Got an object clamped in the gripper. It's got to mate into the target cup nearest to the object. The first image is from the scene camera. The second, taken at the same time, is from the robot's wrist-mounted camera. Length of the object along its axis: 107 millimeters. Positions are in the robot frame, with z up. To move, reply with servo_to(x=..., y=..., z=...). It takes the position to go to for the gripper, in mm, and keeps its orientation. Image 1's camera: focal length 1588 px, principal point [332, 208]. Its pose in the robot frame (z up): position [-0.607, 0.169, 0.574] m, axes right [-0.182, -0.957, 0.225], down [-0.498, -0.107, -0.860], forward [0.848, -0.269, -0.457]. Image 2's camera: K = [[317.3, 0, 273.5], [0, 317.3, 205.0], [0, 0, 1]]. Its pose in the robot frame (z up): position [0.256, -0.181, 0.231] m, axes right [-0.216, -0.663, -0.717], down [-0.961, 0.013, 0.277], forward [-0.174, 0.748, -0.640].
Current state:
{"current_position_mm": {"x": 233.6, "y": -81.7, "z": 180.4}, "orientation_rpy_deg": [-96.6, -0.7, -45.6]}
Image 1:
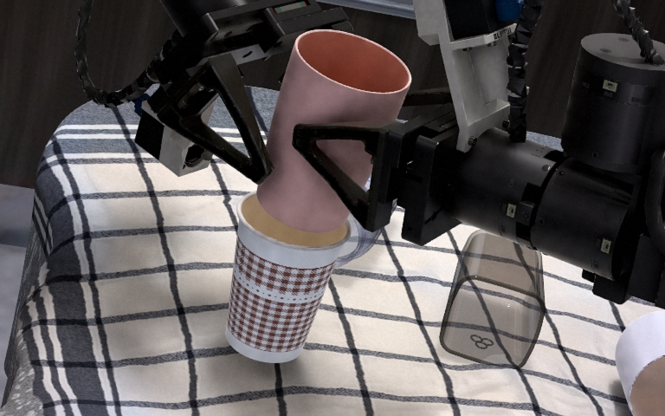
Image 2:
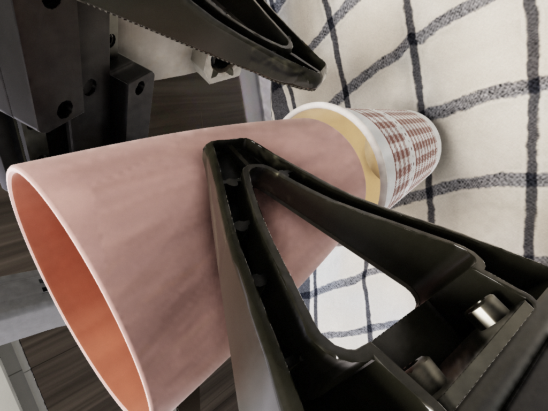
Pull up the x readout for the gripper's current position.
233.6
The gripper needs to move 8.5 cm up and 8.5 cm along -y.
servo_to(x=233.6, y=-166.7, z=265.4)
